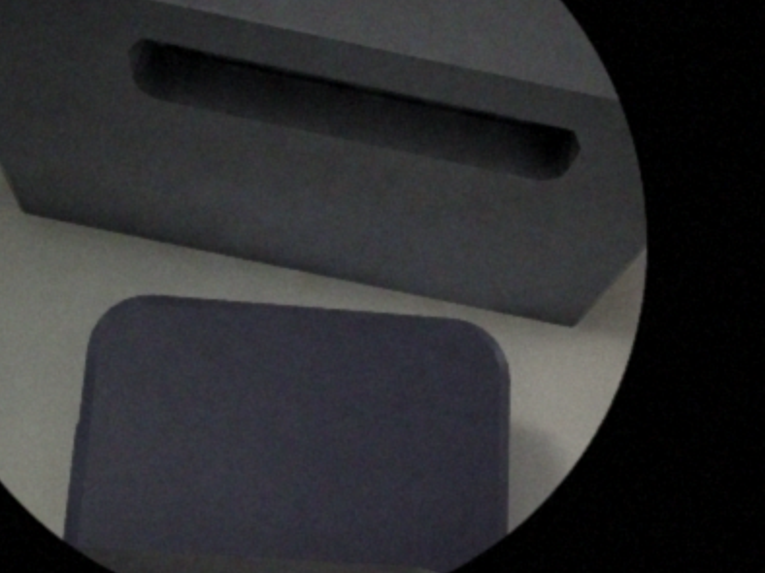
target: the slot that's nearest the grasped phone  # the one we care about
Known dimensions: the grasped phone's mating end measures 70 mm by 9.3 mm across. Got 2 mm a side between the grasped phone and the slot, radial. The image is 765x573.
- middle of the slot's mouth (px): (353, 113)
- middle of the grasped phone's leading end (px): (303, 309)
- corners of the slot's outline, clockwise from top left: (123, 33), (589, 133), (558, 184), (135, 94)
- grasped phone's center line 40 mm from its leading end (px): (289, 548)
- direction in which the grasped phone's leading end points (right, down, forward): [0.05, -0.98, 0.17]
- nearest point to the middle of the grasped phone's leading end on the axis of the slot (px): (321, 265)
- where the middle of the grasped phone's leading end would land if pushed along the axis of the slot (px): (333, 170)
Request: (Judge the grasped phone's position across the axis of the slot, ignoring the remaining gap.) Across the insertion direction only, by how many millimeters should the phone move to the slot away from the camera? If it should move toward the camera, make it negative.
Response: -15.8 mm
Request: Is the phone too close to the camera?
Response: No.
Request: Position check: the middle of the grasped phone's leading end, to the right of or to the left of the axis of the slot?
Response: left
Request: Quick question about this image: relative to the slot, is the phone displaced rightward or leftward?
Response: It's displaced leftward.
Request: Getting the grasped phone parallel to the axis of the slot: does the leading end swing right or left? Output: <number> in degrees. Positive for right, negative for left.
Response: 8
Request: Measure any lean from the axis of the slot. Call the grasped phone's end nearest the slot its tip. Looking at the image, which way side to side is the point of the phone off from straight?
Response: Left
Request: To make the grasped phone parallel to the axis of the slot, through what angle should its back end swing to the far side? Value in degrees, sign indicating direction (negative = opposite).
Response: -9
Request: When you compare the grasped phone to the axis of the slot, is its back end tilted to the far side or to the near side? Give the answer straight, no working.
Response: far side
